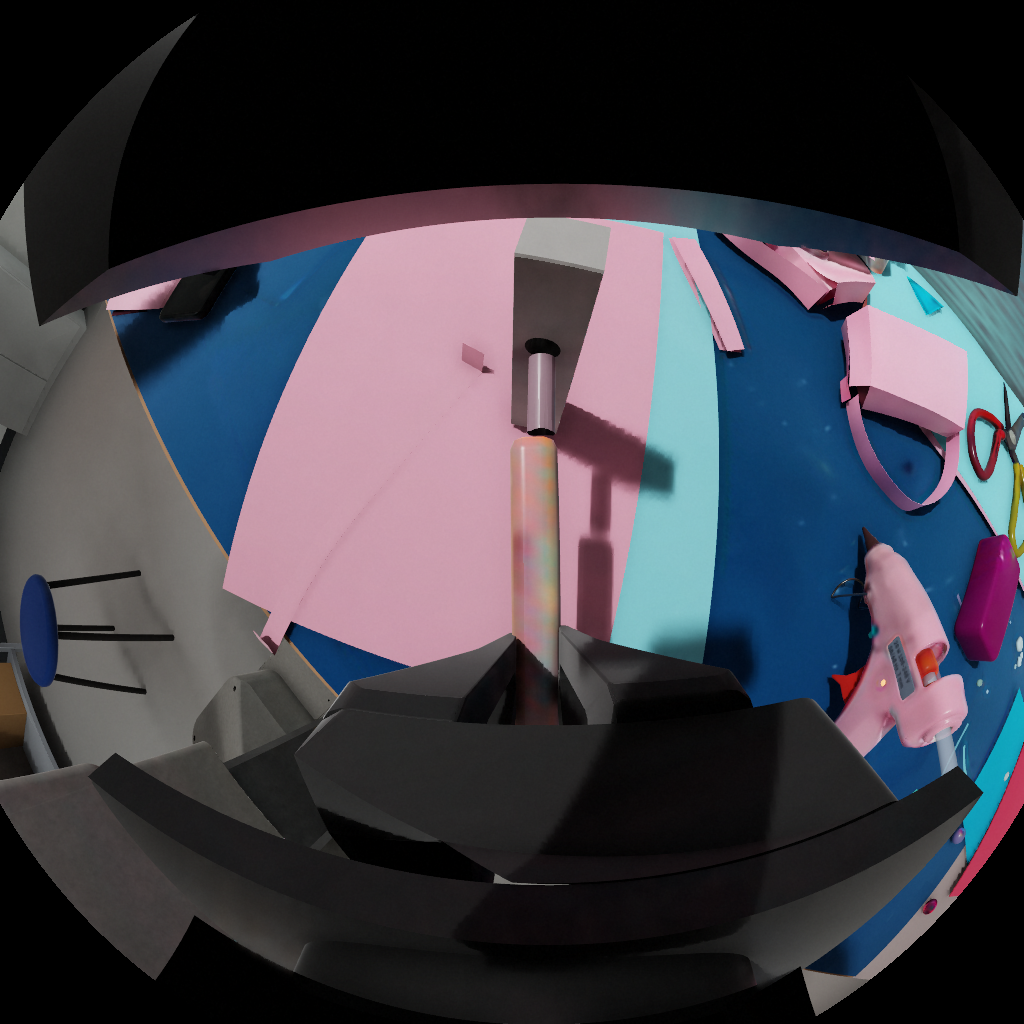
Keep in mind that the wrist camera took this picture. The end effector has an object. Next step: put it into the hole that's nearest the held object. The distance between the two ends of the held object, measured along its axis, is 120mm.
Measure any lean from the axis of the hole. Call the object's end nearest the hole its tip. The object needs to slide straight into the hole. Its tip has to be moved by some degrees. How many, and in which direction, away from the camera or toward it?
5 degrees, away from the camera.
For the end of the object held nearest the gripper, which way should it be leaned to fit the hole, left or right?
left
